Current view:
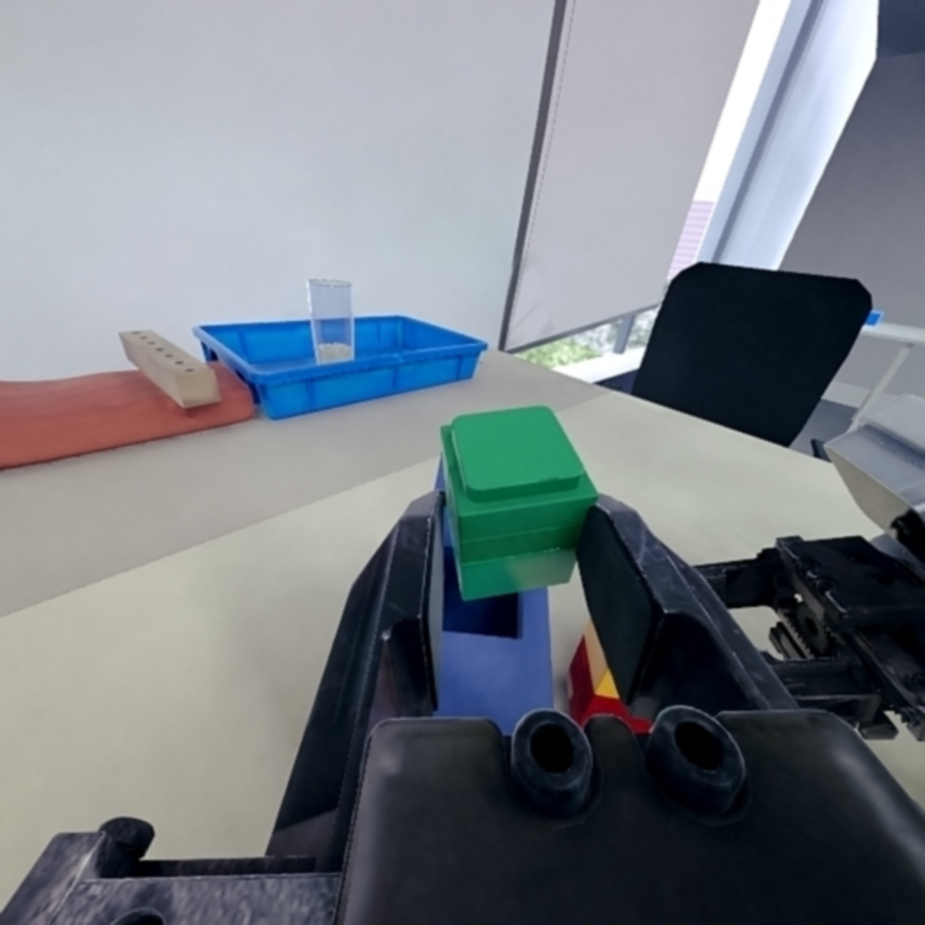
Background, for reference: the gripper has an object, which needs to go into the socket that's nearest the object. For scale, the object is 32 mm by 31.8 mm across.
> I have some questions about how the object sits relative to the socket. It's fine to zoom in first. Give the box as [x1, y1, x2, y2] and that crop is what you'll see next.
[360, 360, 680, 680]
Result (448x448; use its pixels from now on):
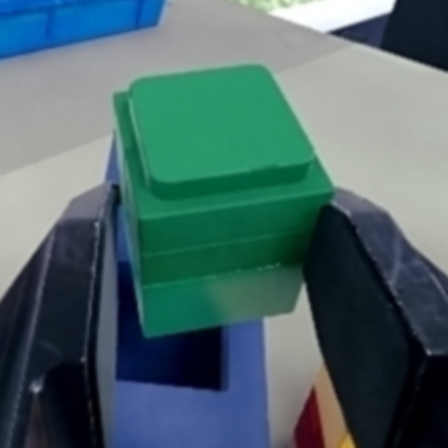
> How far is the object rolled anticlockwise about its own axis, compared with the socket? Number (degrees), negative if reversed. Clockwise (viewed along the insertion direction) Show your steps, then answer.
Across its leading end, its midline runs from (132,271) to (270,249)
Matched to the socket, that would run from (131,255) to (274,266)
So it's rolled about 16° anticlockwise
Answer: 16
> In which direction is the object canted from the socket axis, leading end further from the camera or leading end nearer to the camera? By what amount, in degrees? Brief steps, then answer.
Leading end at (202,260)
30 mm back along its center line: (210,168)
If it were straight, that would be at (210,177)
The difference has a component of 9.1 px further from the camera
At about 4.23 px/mm, that's 9.1 / 4.23 = 2.2 mm
Its rear end leans asin(2.2 / 30) = 4° that way, so its leading end points nearer to the camera
Answer: 4° nearer
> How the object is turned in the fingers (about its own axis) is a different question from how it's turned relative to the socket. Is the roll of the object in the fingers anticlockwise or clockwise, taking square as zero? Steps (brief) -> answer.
Across its leading end, its midline runs from (132,271) to (270,249)
Square in the fingers, that would run from (131,262) to (273,259)
So it's rolled about 9° anticlockwise
Answer: anticlockwise
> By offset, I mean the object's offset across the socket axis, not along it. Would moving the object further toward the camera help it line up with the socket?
Yes
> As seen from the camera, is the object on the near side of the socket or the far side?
far
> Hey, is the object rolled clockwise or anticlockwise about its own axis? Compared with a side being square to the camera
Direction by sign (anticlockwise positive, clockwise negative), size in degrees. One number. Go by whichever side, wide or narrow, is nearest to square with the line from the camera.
18
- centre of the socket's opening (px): (166,320)
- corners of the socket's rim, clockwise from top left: (113,260), (229,269), (228,391), (94,378)
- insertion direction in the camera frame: [0.03, 0.67, 0.74]
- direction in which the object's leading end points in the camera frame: [0.02, 0.72, 0.69]
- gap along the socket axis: 30.6 mm
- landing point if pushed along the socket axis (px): (196,318)
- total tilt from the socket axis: 4°
